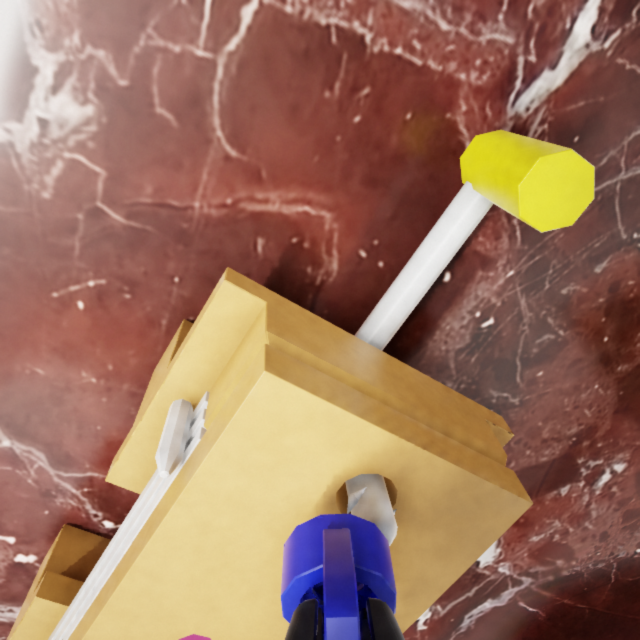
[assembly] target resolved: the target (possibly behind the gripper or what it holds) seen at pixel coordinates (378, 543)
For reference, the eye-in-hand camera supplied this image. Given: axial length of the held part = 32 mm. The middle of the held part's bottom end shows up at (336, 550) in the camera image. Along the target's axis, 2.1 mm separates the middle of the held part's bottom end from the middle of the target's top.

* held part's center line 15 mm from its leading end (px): (339, 619)
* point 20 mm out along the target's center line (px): (400, 635)
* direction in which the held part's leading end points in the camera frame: [-0.01, -0.43, 0.90]
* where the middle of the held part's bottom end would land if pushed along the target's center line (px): (335, 542)
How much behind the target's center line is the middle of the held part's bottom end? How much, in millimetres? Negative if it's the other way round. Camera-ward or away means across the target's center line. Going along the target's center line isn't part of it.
-3
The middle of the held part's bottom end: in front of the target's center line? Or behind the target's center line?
in front
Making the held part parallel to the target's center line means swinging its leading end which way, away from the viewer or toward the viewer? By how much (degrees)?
toward, 1.0°
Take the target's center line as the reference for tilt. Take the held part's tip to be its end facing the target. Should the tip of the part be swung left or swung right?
It should be swung left.
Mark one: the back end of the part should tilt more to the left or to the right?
right
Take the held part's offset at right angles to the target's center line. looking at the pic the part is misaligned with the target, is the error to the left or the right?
to the left
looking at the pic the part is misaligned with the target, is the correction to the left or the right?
to the right
